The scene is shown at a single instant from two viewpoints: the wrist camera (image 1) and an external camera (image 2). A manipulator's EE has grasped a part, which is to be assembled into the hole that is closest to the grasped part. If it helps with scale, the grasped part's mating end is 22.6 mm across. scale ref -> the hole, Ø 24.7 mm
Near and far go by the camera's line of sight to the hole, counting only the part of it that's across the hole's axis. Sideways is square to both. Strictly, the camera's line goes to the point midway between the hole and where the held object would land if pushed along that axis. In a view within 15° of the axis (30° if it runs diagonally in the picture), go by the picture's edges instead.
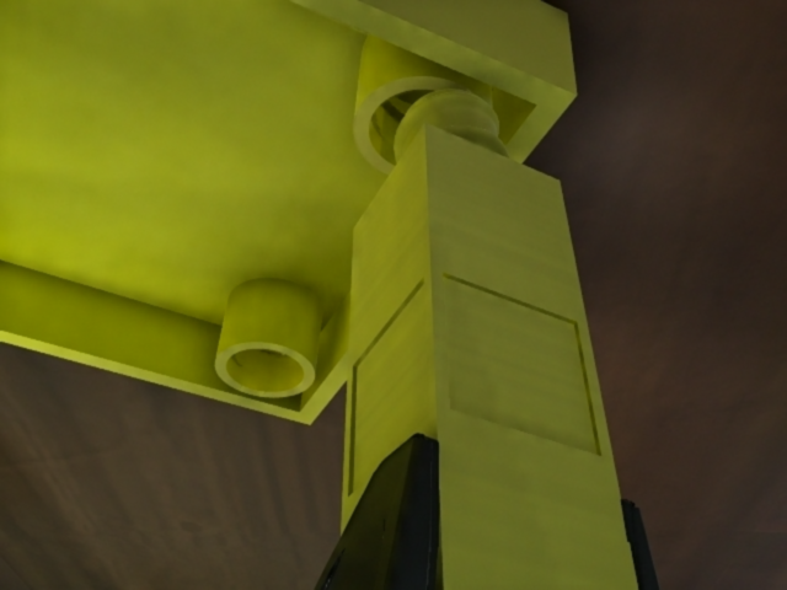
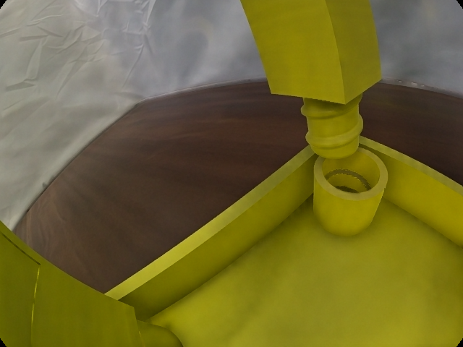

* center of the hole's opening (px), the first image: (422, 132)
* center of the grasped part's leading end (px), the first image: (449, 126)
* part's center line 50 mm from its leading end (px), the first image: (461, 297)
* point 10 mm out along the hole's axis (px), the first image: (421, 163)
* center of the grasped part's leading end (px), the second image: (334, 144)
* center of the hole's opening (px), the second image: (351, 169)
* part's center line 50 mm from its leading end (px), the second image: (312, 14)
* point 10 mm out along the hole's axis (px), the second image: (354, 149)
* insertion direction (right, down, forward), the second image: [0.29, 0.72, 0.63]
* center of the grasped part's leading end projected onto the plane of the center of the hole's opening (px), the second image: (334, 157)
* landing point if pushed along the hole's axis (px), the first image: (449, 105)

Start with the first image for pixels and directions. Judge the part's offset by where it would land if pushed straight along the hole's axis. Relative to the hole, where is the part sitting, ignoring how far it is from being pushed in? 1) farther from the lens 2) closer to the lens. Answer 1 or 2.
2

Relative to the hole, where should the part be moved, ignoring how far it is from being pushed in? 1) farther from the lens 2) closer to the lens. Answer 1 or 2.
1

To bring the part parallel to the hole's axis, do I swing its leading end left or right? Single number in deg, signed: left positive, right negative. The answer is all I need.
-3

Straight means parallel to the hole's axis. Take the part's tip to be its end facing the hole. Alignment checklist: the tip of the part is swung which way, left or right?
left

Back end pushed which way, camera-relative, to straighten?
Away from the camera.

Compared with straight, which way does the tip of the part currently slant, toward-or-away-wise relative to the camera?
Away from the camera

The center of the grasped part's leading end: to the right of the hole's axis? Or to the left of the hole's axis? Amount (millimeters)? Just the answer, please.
right, 5.9 mm

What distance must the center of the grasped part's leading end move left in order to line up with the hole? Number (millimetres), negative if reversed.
5.9
